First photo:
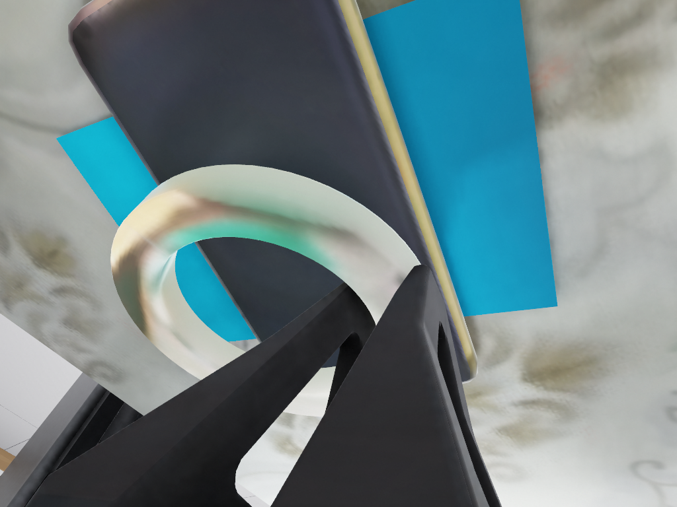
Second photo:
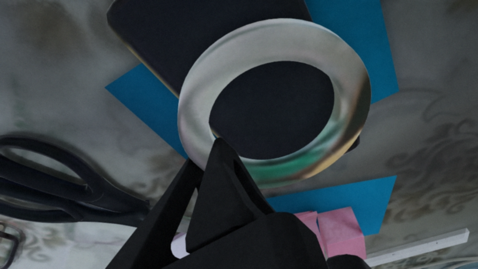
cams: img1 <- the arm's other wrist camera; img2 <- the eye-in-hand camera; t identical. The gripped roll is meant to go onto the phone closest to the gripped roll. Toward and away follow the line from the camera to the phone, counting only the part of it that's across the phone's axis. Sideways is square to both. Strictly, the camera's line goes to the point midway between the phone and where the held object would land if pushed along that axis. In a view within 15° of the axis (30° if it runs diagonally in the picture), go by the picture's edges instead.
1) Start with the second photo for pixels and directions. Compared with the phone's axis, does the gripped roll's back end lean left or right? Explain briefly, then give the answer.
Leading end at (271, 113)
10 mm back along its center line: (276, 124)
If it were straight, that would be at (275, 126)
The difference has a component of 0.9 px right
At about 2.1 px/mm, that's 0.9 / 2.1 = 0.4 mm
Its back end leans asin(0.4 / 10) = 2° that way, so its leading end points left
Answer: Right
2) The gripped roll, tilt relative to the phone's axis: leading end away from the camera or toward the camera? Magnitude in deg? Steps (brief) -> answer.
If it were straight, the gripped roll would be seen about 40° from end-on
It's seen about 37° from end-on
Its back end leans 40 - 37 = 3° toward the camera, so its leading end points away from the camera
Answer: 3° away
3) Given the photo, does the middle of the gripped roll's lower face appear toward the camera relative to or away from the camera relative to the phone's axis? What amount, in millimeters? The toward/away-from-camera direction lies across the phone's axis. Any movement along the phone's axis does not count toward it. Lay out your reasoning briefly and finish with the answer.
The second photo: leading end at (271, 113), phone at (264, 96)
The first photo: leading end at (276, 302), phone at (298, 237)
Let g be the gap along the axis, d the offset away from the second photo's camera, and s the offset to the right in the second photo
s ≈ 1.3 mm
In the second photo it looks 8.9 mm out along the axis: 0.6 g + 0.8 d = 8.9
In the first photo it looks 20.1 mm out along the axis: 0.63 g - 0.68 d + 0.38 s = 20.1
Solving: g = 23.8 mm, d = -6.8 mm
Answer: 6.8 mm toward
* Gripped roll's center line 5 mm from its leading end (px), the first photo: (271, 315)
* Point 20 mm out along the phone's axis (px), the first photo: (280, 276)
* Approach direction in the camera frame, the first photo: [0.20, -0.60, 0.77]
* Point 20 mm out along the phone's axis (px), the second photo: (270, 118)
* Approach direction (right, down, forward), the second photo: [-0.10, -0.68, 0.73]
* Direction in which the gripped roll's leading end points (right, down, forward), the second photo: [-0.12, -0.62, 0.78]
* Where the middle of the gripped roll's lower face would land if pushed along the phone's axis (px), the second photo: (264, 86)
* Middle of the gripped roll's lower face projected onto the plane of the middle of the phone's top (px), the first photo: (298, 254)
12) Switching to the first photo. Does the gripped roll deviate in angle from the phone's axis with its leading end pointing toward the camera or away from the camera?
Toward
